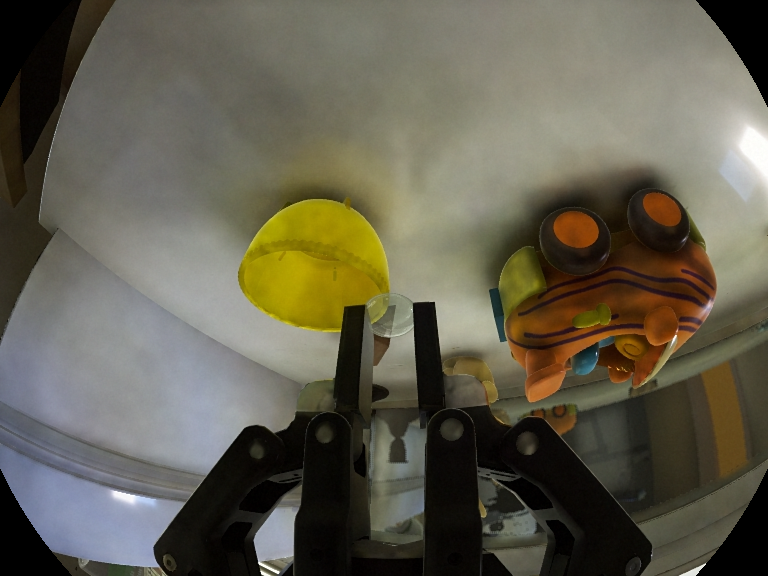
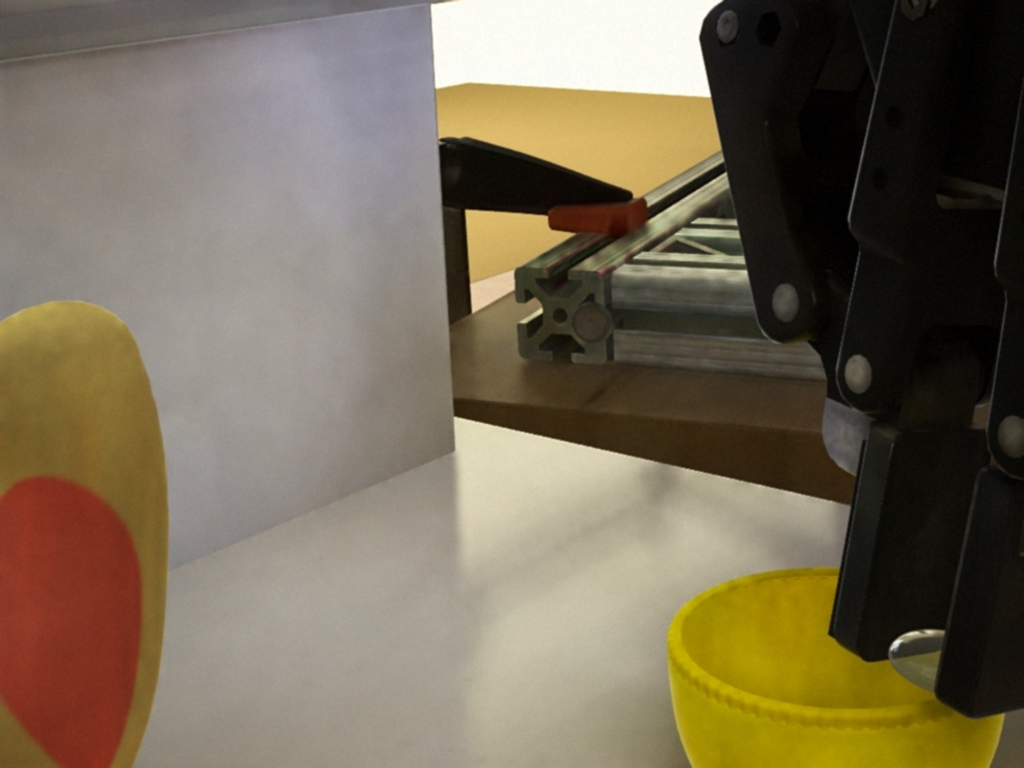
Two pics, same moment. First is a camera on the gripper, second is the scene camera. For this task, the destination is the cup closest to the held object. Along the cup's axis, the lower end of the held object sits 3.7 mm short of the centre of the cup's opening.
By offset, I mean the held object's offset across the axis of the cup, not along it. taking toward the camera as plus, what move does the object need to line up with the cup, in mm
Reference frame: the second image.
-23.2 mm
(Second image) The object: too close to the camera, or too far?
Too close
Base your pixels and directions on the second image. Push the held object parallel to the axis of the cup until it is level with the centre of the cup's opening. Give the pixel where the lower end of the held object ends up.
(947, 704)
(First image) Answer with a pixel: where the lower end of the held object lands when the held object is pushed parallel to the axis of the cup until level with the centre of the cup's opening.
(390, 302)
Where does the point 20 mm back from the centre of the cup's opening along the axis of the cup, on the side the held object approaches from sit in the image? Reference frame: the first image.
(301, 348)
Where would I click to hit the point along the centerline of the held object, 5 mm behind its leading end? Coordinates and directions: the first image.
(389, 321)
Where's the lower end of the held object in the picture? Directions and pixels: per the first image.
(390, 311)
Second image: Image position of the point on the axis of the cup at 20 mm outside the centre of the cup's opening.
(837, 525)
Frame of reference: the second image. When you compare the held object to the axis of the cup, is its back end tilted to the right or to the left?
Right
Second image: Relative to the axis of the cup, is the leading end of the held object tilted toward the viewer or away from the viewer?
Toward
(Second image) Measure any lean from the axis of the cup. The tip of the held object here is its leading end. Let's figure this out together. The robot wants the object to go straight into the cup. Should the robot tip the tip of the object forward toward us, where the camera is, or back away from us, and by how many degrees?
Back away from us, 9 degrees.
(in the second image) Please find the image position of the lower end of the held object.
(948, 683)
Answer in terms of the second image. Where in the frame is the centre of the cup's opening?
(835, 633)
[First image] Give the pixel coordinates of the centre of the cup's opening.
(311, 298)
